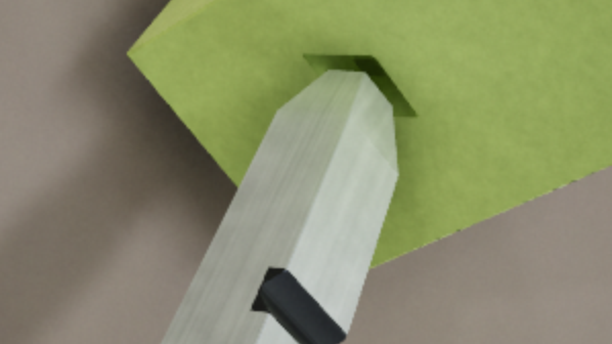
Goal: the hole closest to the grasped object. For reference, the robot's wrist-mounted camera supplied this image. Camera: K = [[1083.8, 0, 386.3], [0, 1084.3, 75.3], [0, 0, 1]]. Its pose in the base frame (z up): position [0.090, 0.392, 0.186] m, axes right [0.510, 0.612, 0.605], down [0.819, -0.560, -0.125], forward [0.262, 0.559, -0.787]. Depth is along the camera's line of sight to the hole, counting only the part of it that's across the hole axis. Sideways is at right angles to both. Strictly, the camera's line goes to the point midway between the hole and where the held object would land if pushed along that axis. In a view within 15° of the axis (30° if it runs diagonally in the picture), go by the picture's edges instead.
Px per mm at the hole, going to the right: 7.4

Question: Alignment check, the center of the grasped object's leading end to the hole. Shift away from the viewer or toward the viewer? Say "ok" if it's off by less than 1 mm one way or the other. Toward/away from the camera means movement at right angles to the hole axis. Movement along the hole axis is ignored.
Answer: Away

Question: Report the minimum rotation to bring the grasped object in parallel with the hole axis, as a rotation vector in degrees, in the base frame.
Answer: [-3, -2, -3]
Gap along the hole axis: 3 mm
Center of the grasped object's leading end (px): (360, 87)

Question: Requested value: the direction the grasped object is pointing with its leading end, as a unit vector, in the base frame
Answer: [-0.14, 0.89, -0.43]

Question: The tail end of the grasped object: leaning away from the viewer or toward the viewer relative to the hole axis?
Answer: Away

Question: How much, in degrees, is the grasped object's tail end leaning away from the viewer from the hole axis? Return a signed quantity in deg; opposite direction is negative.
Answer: +4.9
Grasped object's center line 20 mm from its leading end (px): (320, 185)
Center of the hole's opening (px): (360, 86)

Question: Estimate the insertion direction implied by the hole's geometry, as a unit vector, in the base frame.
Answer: [-0.08, 0.87, -0.48]
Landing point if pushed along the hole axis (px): (365, 76)
